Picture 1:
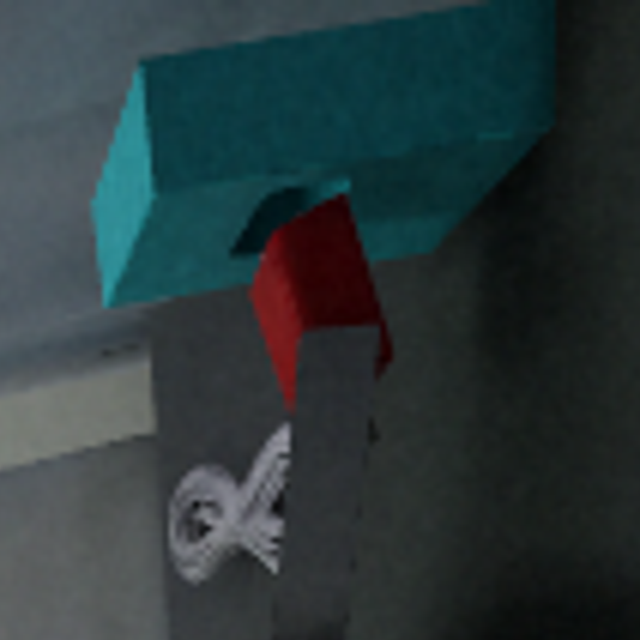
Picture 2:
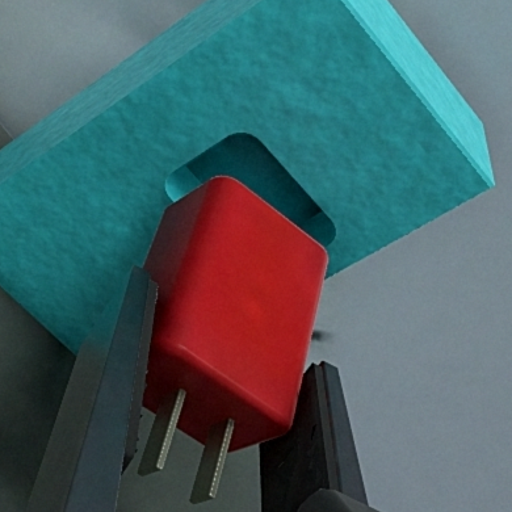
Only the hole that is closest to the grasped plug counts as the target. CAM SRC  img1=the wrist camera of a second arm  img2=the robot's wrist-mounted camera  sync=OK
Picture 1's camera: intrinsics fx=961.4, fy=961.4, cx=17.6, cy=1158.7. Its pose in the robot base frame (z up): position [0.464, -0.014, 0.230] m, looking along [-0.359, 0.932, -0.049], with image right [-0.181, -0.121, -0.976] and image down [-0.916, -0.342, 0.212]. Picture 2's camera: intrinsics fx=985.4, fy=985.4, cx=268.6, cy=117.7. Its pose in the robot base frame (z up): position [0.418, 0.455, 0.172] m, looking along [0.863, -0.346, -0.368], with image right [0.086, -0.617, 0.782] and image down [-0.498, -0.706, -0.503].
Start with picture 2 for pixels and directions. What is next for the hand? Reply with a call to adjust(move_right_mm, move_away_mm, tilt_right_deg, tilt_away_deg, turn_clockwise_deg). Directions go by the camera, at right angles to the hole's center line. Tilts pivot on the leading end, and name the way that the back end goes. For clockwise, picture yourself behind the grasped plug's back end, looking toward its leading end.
adjust(0.0, -1.8, 5, -15, 7)

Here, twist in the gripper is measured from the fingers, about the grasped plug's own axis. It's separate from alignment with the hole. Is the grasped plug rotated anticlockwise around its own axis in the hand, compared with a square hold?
no

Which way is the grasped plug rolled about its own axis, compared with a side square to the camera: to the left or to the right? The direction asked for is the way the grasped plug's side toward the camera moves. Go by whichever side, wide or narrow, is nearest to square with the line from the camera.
right

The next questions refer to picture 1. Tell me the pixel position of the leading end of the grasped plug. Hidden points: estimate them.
(294, 243)

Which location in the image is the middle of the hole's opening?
(287, 220)

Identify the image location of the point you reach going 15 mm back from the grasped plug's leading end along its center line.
(311, 295)

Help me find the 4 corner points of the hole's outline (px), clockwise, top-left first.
(266, 191), (357, 176), (305, 246), (225, 260)

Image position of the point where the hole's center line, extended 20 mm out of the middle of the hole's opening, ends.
(292, 298)

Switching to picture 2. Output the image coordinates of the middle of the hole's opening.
(250, 209)

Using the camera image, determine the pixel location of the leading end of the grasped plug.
(247, 231)

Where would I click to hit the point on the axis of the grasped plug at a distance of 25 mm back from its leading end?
(220, 318)

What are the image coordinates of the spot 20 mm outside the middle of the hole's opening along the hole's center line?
(241, 261)

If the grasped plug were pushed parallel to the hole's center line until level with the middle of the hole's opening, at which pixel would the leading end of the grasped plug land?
(249, 215)

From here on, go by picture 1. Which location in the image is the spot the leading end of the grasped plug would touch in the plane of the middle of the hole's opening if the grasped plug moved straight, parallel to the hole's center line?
(292, 217)
